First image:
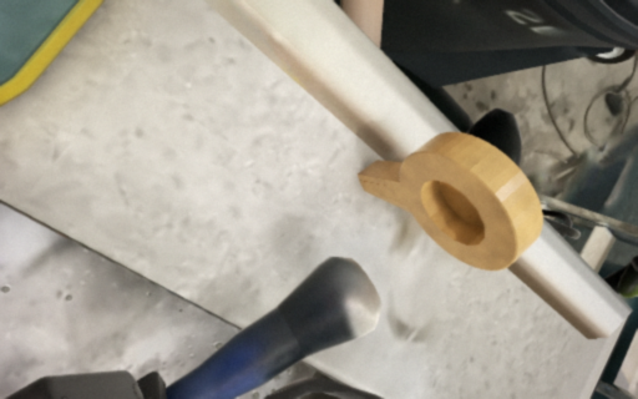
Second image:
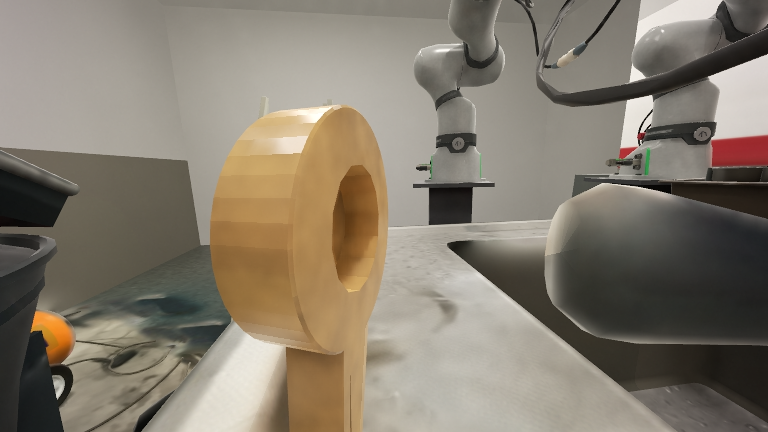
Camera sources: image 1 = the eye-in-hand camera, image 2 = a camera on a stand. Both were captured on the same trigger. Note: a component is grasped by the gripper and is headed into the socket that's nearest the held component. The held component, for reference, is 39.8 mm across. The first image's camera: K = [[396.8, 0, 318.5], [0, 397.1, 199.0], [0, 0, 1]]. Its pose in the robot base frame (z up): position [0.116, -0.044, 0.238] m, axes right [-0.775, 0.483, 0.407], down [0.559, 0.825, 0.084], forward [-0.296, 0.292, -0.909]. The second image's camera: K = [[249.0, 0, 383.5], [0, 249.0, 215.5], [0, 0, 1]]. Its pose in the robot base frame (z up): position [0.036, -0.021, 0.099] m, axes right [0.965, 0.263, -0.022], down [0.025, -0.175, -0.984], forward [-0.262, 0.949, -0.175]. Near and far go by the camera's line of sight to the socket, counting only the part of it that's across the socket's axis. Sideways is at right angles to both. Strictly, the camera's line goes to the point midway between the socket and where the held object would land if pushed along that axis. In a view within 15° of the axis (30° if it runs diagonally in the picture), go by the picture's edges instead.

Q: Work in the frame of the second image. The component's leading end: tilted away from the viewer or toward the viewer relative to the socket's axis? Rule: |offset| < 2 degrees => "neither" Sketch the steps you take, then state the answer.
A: If it were straight, the component would be seen about 110° from end-on
It's seen about 106° from end-on
Its rear end leans 110 - 106 = 4° toward the viewer, so its leading end points away from the viewer
Final answer: away
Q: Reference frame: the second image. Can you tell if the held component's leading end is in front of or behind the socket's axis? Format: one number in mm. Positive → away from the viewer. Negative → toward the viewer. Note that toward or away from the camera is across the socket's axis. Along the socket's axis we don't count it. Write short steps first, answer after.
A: The second image: leading end at [560, 252], socket at [360, 227]
The first image: leading end at [364, 283], socket at [450, 213]
Let g be the gap along the axis, d the offset away from the second image's camera, and s the offset downward in the second image
s ≈ 4.6 mm
In the second image it looks 55.3 mm out along the axis: 0.94 g + 0.35 d - 0.01 s = 55.3
In the first image it looks -0.9 mm across the axis (down is positive): 0.68 d - 0.73 s = -0.9
Solving: g = 57.5 mm, d = 3.6 mm
Final answer: +3.6
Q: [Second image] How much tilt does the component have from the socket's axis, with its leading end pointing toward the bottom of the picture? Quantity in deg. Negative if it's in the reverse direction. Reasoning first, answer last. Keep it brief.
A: Leading end at [560, 252]
30 mm back along its center line: [708, 273]
If it were straight, that would be at [700, 260]
The difference has a component of 12.4 px toward the bottom of the picture
At about 4.19 px/mm, that's 12.4 / 4.19 = 3.0 mm
Its rear end leans asin(3.0 / 30) = 6° that way, so its leading end points toward the top of the picture
Final answer: -6
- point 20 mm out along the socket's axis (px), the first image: [423, 236]
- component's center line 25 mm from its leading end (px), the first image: [320, 311]
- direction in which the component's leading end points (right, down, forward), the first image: [0.85, -0.47, 0.25]
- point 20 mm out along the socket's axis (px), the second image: [422, 229]
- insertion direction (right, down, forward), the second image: [-0.96, -0.02, 0.26]
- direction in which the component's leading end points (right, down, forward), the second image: [-0.93, -0.12, 0.34]
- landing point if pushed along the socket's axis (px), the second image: [363, 241]
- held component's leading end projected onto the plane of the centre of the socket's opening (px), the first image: [445, 215]
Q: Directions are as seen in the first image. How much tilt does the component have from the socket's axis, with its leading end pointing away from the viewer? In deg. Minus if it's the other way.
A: -1
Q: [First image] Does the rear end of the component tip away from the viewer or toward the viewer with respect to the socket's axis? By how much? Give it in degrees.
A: 1 degree away
